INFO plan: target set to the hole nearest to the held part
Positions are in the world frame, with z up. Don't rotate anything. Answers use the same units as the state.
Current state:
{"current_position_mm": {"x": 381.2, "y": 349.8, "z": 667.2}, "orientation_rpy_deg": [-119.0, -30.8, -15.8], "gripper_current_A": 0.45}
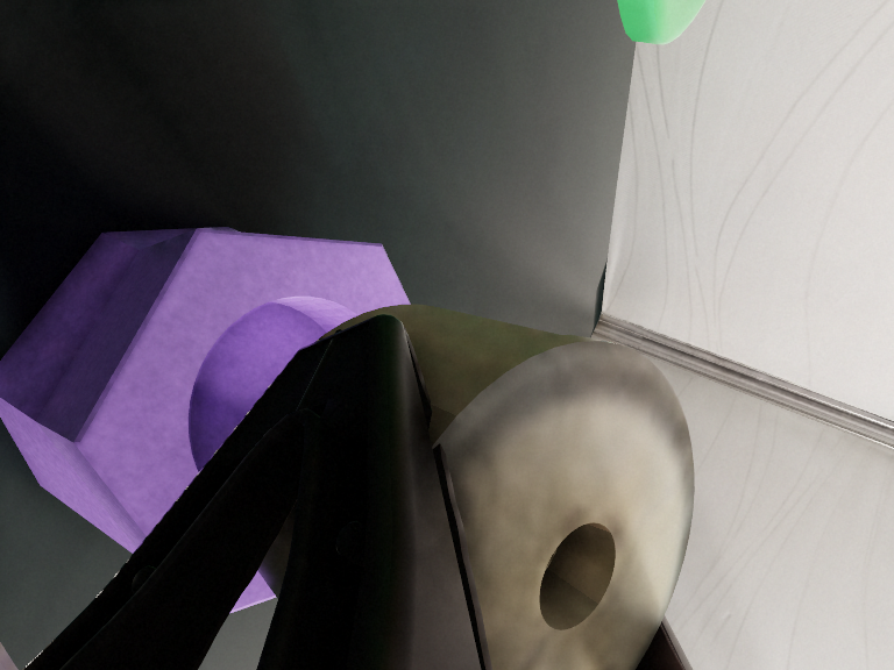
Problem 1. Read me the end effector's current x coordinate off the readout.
381.2 mm
